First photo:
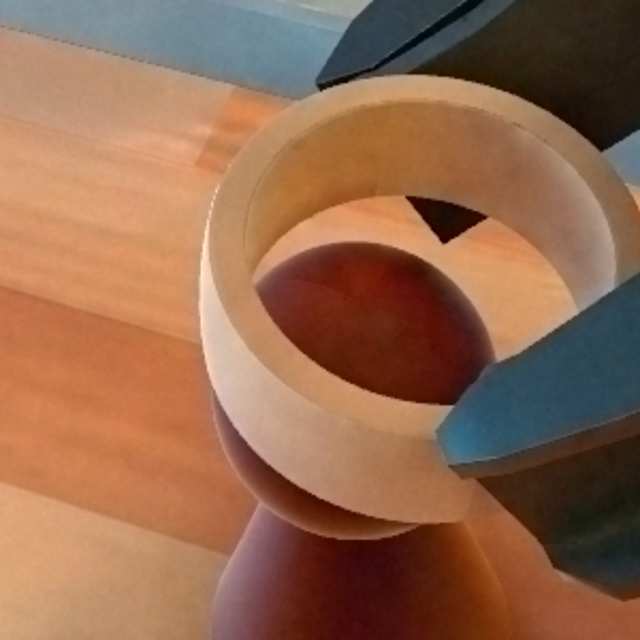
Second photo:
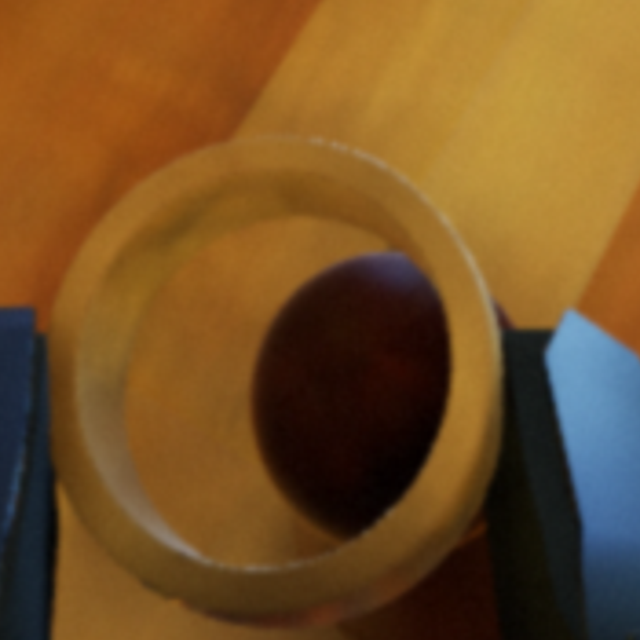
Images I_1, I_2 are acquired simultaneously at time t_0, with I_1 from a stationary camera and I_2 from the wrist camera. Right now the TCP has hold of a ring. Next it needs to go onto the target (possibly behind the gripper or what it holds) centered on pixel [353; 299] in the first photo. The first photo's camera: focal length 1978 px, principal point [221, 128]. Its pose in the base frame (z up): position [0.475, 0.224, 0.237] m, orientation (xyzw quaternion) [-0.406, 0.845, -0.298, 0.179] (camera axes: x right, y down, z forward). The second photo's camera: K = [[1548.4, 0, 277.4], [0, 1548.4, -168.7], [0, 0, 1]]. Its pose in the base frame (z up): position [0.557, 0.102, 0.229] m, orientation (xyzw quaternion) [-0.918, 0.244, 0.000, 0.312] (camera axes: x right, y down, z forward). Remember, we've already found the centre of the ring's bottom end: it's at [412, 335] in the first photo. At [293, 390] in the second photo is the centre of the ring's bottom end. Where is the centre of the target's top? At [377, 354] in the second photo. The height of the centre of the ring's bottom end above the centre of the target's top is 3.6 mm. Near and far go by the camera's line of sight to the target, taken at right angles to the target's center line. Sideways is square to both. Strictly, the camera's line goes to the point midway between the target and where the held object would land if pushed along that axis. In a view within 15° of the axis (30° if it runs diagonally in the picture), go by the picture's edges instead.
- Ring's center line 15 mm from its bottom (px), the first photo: [430, 245]
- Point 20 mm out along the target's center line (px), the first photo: [350, 174]
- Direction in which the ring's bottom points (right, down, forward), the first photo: [-0.04, 0.63, 0.78]
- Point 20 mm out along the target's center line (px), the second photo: [354, 287]
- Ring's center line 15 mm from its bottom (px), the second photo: [260, 358]
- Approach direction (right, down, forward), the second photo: [0.15, 0.57, 0.81]
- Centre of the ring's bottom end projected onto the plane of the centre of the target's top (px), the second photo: [298, 400]
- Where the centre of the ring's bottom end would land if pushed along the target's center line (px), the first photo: [411, 356]
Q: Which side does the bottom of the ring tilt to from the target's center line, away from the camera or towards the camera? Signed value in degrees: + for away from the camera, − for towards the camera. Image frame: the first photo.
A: 1.5
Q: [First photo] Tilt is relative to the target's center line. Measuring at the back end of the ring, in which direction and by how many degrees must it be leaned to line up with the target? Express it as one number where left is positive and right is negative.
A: +5.6°
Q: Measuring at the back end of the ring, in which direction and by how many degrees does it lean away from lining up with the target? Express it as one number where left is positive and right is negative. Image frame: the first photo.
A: -5.6°
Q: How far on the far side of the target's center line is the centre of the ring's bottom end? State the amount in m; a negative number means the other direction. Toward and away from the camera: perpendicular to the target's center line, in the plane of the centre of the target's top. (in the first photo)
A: -0.0067
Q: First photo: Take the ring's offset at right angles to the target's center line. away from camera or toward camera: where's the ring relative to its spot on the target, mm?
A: toward camera, 6.7 mm
